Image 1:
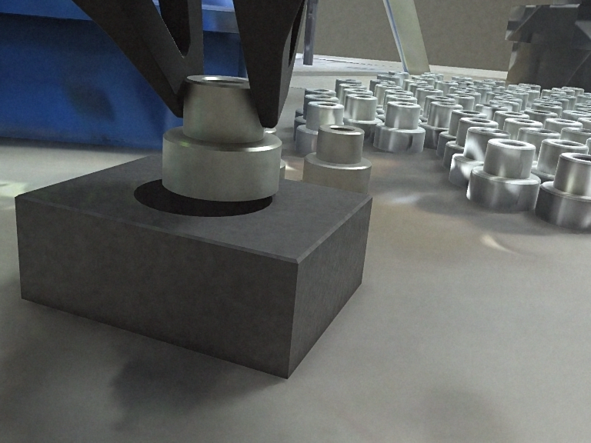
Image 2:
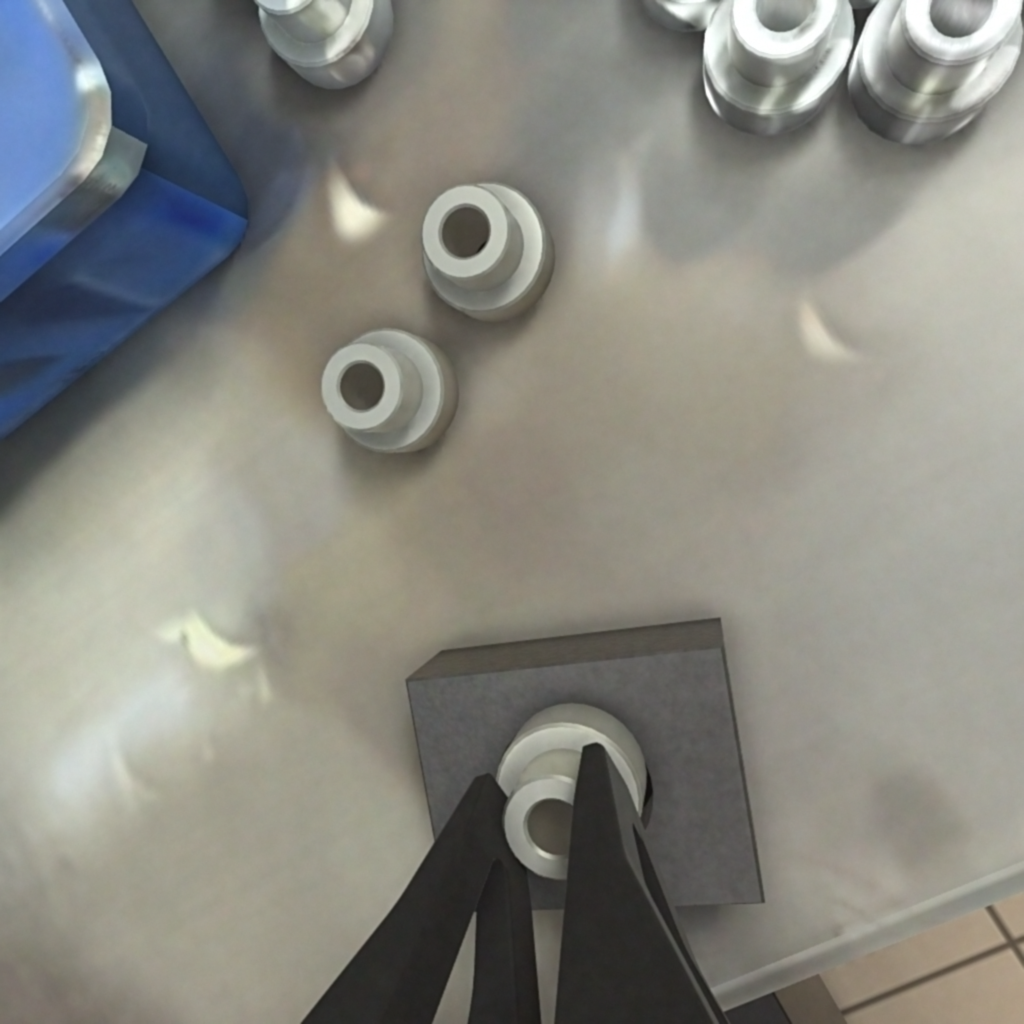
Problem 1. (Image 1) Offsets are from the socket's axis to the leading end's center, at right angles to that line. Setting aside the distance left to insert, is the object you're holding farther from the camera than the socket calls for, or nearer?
Farther
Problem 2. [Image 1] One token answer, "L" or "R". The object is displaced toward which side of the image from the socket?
R
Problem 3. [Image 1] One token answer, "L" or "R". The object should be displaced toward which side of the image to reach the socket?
L
